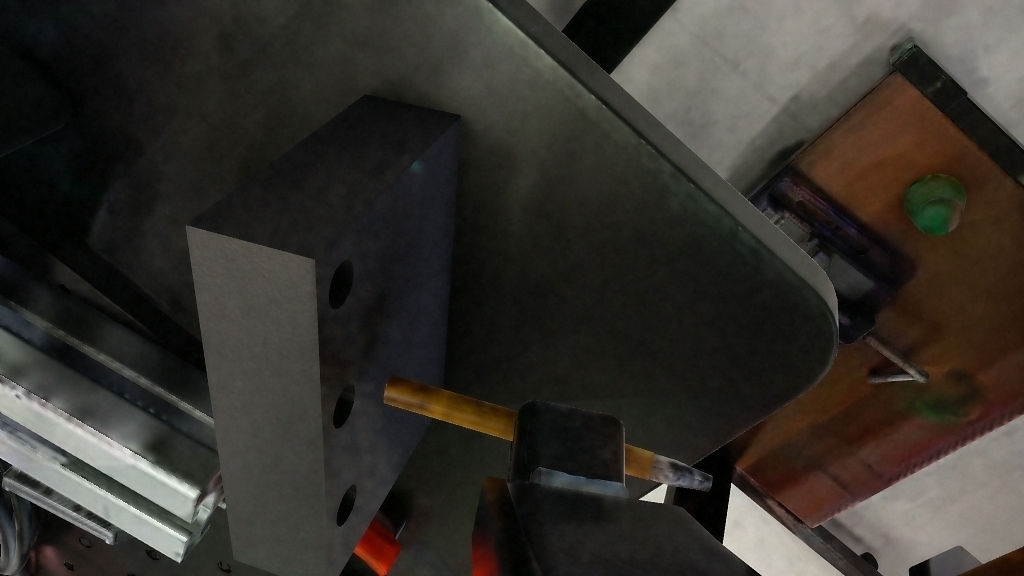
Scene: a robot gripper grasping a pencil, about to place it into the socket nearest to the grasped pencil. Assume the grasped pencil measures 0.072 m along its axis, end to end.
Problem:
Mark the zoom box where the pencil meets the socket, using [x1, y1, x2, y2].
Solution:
[300, 280, 520, 500]
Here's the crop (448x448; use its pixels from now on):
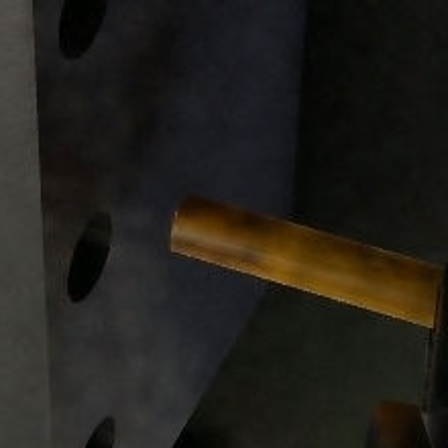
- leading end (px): (172, 219)
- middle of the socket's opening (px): (90, 256)
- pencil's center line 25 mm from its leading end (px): (396, 285)
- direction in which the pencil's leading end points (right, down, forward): [-0.96, -0.27, 0.08]
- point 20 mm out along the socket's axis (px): (266, 310)
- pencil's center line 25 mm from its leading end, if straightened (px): (392, 284)
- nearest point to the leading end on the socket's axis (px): (145, 273)
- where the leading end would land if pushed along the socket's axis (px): (117, 203)
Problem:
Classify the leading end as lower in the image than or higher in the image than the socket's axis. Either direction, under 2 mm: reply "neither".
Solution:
higher
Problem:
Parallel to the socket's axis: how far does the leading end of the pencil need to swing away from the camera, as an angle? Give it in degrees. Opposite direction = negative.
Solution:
7
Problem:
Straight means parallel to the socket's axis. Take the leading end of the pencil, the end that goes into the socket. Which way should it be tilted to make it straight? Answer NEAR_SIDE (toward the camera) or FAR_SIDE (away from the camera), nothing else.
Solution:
FAR_SIDE
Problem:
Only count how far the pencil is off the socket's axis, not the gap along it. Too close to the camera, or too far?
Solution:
Too far.
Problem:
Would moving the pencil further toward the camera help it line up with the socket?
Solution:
Yes
